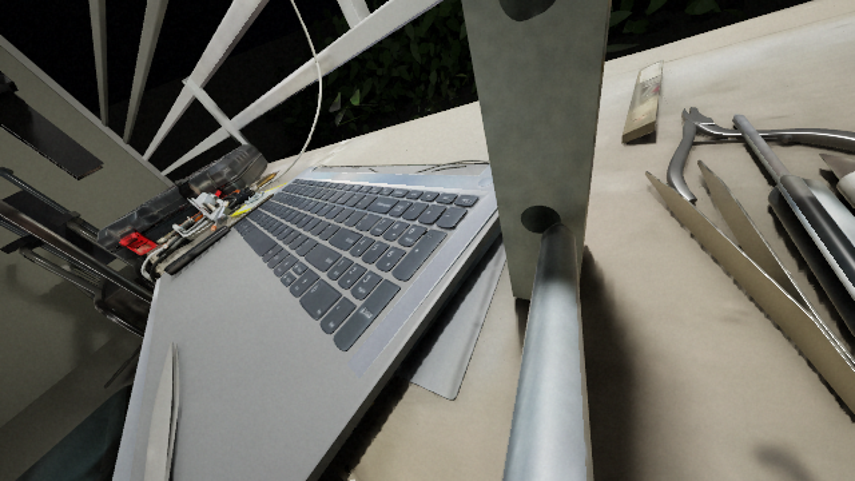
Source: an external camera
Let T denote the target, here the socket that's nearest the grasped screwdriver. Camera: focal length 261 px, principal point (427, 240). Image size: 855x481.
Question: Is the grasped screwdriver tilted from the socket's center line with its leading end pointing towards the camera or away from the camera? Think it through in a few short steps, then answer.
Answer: If it were straight, the grasped screwdriver would be seen about 43° from end-on
It's seen about 23° from end-on
Its tail end leans 43 - 23 = 20° towards the camera, so its leading end points away from the camera
Answer: Away
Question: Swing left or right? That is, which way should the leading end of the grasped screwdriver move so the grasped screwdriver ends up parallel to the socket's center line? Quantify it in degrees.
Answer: 2° right
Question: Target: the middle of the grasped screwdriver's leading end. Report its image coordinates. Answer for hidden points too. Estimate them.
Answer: (558, 226)
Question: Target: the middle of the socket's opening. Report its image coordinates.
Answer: (540, 220)
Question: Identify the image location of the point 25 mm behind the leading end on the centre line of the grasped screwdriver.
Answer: (555, 274)
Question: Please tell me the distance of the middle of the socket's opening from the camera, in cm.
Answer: 8.2 cm
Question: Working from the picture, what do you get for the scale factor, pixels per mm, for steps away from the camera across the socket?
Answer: 2.6
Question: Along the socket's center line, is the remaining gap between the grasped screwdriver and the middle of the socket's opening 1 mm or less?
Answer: Yes
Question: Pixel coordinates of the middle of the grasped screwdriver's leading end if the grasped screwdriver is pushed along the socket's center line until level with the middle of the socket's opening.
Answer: (558, 223)
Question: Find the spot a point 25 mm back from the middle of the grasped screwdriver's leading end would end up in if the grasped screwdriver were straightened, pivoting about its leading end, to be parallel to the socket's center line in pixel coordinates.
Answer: (542, 301)
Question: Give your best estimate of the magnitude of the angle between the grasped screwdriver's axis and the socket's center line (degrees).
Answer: 20
